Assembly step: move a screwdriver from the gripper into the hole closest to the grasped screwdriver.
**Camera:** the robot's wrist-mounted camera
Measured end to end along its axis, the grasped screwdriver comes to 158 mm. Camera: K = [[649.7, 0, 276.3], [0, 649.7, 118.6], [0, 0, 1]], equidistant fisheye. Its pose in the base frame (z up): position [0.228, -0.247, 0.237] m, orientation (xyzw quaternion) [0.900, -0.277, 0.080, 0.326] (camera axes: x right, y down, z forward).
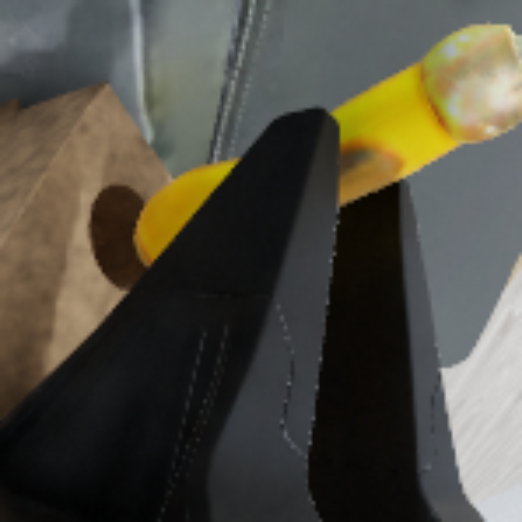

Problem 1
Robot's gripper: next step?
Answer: Tilt the screwdriver's tail end 13° down in the image and 7° farther from the camera, pivoting on its leading end. Move the screwdriver 3.2 mm up in the image. Then push it straight in.

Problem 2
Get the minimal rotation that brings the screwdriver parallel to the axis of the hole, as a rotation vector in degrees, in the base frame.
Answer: [6, -6, -12]

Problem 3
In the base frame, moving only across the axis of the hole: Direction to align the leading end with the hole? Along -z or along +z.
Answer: -z

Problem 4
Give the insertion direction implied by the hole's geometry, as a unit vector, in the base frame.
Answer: [-0.87, 0.00, -0.48]

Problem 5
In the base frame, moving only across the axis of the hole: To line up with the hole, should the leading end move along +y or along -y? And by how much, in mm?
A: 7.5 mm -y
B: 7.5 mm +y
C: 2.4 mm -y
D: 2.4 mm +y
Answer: D
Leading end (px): (155, 248)
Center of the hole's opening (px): (126, 236)
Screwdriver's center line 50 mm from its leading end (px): (358, 147)
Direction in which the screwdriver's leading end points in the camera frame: [-0.77, 0.44, 0.47]
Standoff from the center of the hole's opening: 6.9 mm
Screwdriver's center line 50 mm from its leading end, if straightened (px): (390, 209)
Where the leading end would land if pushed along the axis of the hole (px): (130, 251)
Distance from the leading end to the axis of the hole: 3.3 mm
